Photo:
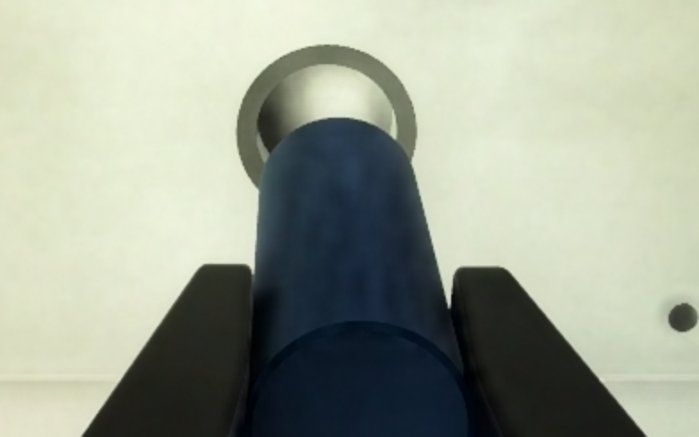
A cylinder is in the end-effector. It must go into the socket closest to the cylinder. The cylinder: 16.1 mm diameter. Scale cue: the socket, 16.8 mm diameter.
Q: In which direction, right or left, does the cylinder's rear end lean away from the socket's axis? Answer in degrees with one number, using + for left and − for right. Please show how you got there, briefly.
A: Leading end at (337, 191)
30 mm back along its center line: (349, 315)
If it were straight, that would be at (351, 303)
The difference has a component of 3.8 px left
At about 12.17 px/mm, that's 3.8 / 12.17 = 0.3 mm
Its rear end leans asin(0.3 / 30) = 1° that way, so its leading end points right
Final answer: 1
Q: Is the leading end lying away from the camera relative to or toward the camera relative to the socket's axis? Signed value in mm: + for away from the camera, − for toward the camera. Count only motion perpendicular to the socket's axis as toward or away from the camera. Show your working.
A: Leading end at (337, 191), socket at (326, 133)
Gap along the axis ≈ 28.3 mm
Pushed straight in, it lands at (329, 119)
Its miss has a component of 13.4 px toward the camera
Scale that way ≈ 7.96 px/mm
Offset = 13.4 / 7.96 = 1.7 mm
Final answer: -1.7
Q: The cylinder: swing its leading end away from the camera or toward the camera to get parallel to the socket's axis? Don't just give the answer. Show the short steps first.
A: If it were straight, the cylinder would be seen about 18° from end-on
It's seen about 20° from end-on
Its rear end leans 20 - 18 = 2° away from the camera, so its leading end points toward the camera
Final answer: Away
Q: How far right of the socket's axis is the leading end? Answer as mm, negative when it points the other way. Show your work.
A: Leading end at (337, 191), socket at (326, 133)
Gap along the axis ≈ 28.3 mm
Pushed straight in, it lands at (329, 119)
Its miss has a component of 4.0 px right
Scale that way ≈ 8.24 px/mm
Offset = 4.0 / 8.24 = 0.5 mm
Final answer: 0.5
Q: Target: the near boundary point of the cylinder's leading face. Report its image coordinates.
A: (329, 116)
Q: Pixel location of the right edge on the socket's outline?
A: (397, 124)
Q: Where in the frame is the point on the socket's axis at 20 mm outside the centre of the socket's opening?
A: (332, 182)
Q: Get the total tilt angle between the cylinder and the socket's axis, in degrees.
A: 2°
